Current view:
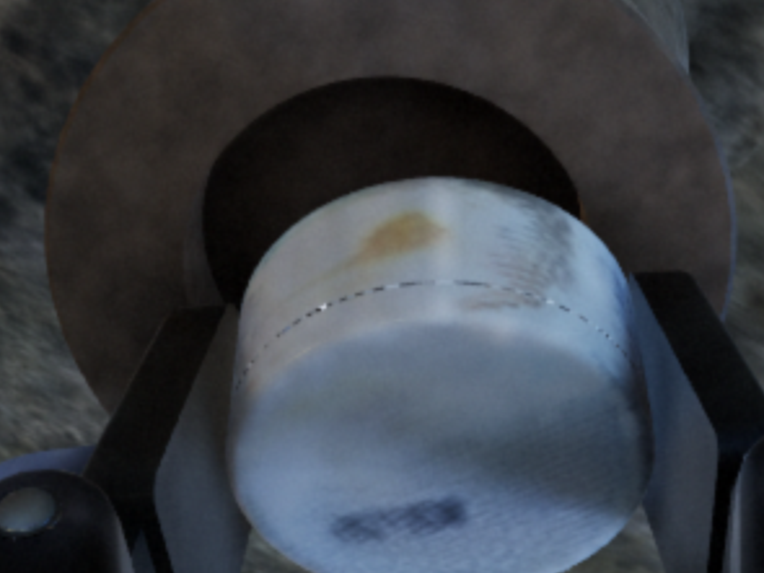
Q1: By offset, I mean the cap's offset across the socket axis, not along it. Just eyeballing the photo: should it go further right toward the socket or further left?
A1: It should go further left.
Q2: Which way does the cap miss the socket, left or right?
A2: right
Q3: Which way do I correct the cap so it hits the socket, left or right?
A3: left
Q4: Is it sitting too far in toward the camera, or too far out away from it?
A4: Too far out away from it
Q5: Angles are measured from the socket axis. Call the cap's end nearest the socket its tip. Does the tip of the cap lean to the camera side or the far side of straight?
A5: It leans to the camera side, by 12.9°.
